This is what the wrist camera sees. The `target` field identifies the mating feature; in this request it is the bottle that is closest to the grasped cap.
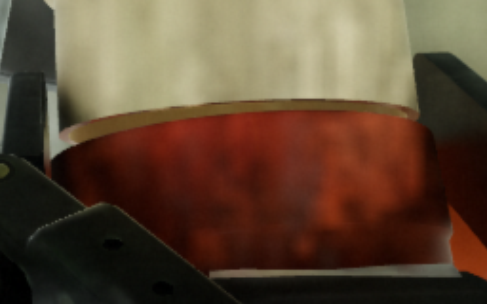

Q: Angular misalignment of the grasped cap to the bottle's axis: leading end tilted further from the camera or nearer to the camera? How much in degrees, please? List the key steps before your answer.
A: If it were straight, the grasped cap would be seen about 84° from end-on
It's seen about 79° from end-on
Its back end leans 84 - 79 = 5° nearer to the camera, so its leading end points further from the camera
So: 5 degrees further
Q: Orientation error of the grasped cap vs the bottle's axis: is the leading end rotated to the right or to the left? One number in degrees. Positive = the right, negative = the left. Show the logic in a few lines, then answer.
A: Leading end at [230, 158]
20 mm back along its center line: [242, 259]
If it were straight, that would be at [239, 259]
The difference has a component of 3.1 px to the right
At about 5.29 px/mm, that's 3.1 / 5.29 = 0.6 mm
Its back end leans asin(0.6 / 20) = 2° that way, so its leading end points to the left
So: -2
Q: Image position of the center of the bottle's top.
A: [227, 131]
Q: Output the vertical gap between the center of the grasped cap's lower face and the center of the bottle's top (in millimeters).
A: 4.8
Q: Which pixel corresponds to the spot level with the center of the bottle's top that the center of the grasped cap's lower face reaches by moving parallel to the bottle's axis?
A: [228, 134]
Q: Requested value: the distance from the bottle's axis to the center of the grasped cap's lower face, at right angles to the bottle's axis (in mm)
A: 3.8
